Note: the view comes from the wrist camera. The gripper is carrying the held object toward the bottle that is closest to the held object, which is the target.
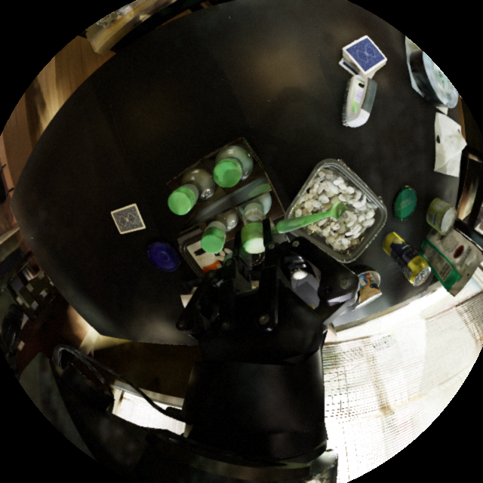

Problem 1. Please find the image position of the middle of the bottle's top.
(254, 224)
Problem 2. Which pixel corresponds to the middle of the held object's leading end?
(254, 231)
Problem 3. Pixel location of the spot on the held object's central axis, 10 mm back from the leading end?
(255, 239)
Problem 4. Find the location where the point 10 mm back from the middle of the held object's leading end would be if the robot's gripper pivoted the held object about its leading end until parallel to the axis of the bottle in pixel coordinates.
(254, 236)
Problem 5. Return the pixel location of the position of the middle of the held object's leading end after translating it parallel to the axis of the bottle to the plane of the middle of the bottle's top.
(254, 226)
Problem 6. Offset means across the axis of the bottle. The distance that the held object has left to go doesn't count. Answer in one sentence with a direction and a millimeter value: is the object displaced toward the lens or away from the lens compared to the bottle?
It is displaced 2.5 mm away from the lens.
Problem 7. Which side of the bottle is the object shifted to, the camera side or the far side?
The far side, 2.5 mm.
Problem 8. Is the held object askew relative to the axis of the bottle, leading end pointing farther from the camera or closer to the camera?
closer
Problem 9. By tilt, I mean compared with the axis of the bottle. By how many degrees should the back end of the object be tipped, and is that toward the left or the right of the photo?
6°, toward the left.
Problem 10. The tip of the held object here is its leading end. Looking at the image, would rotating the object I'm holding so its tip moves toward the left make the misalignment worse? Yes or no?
Yes
